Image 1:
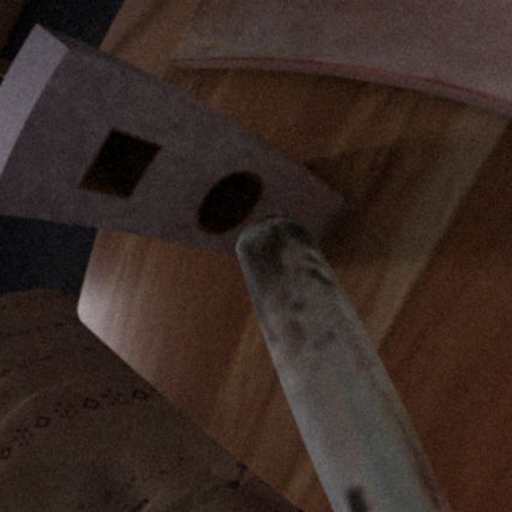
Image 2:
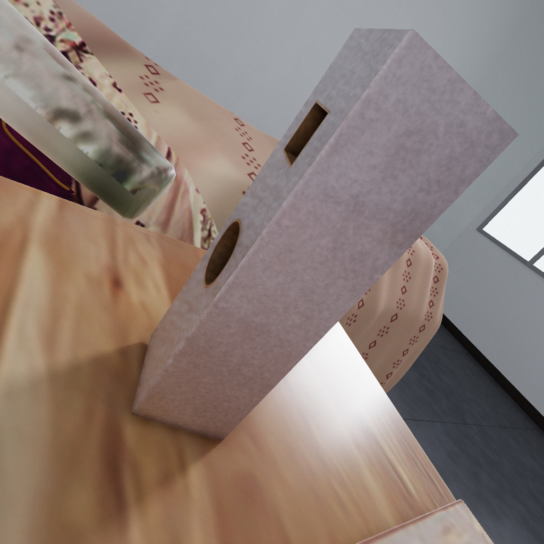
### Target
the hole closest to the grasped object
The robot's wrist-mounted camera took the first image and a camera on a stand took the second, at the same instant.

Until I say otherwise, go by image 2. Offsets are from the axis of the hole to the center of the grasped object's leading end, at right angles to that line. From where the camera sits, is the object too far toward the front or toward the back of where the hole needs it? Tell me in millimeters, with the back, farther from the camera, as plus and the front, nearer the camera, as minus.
-8.0 mm
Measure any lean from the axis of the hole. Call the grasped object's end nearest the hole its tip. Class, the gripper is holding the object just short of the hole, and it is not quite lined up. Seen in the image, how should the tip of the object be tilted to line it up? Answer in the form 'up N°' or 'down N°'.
up 15°
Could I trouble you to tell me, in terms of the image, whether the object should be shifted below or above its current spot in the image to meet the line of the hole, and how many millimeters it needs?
Below, 6.1 mm
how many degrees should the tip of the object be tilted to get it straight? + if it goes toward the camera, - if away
-7°
